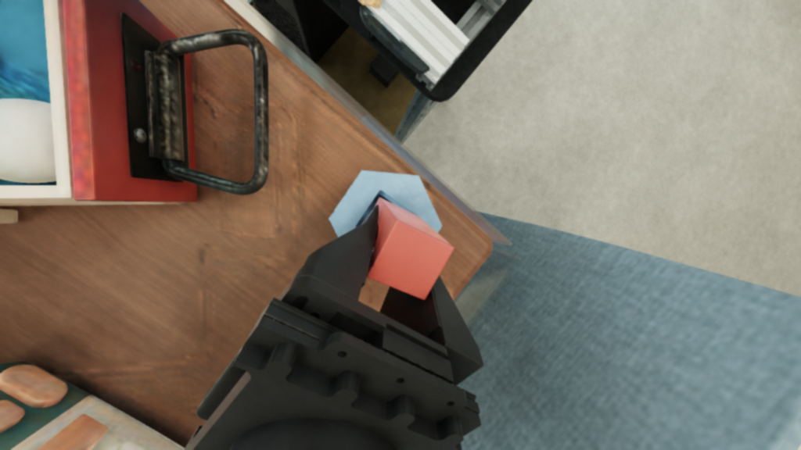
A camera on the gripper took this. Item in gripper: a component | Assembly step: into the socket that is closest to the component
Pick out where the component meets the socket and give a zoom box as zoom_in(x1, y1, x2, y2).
zoom_in(310, 150, 450, 290)
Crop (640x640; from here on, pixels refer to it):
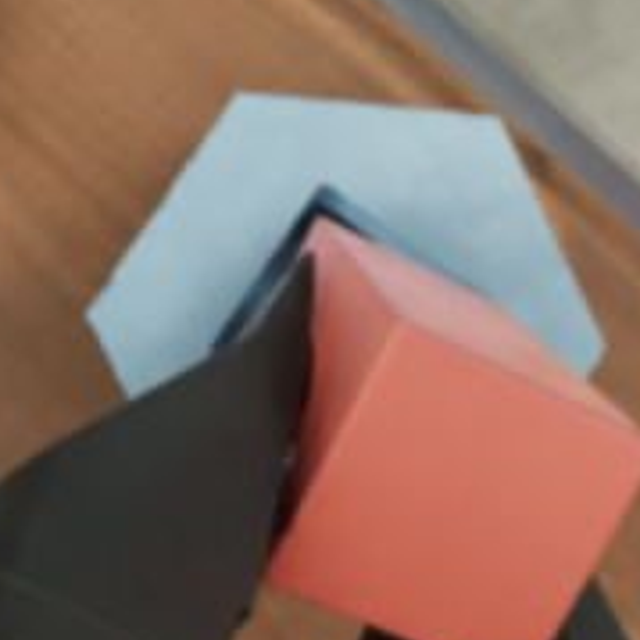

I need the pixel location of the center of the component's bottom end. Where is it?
(365, 349)

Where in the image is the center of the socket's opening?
(354, 332)

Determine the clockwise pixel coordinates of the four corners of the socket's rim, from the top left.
(322, 181), (503, 306), (386, 480), (201, 359)

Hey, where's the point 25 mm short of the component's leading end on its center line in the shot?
(397, 403)

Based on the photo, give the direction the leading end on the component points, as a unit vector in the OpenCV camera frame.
[-0.19, -0.25, 0.95]

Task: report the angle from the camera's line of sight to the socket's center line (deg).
7

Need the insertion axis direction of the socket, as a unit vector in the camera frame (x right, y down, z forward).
[-0.15, -0.06, 0.99]

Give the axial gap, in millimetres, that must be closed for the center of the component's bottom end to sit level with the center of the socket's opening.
Unclear when looking along the axis: about 0 to 12 mm. A look from the side would help.

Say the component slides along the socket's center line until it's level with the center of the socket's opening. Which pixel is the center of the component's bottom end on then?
(359, 346)

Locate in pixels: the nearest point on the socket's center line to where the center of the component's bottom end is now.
(360, 335)

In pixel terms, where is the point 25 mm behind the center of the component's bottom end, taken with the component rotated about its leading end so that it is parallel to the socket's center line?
(388, 363)

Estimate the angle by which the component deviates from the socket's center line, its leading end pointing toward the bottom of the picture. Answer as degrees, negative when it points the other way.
-11

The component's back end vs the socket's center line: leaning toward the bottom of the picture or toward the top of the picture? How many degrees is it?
11 degrees down

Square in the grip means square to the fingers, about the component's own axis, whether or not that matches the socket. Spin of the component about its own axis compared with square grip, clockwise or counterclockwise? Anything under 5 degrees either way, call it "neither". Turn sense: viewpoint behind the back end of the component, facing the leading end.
Counterclockwise

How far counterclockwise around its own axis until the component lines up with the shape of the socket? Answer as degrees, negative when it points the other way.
-8

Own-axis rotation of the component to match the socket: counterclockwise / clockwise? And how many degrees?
8 degrees clockwise

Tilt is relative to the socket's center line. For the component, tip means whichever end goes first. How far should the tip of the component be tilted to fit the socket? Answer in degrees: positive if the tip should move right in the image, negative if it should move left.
+3°

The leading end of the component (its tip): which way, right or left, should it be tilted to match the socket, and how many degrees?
Right, 3°

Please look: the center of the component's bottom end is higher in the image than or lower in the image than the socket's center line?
Lower

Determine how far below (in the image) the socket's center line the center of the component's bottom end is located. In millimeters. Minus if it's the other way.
2

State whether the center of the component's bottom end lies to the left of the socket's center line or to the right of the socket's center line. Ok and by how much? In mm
1 mm right
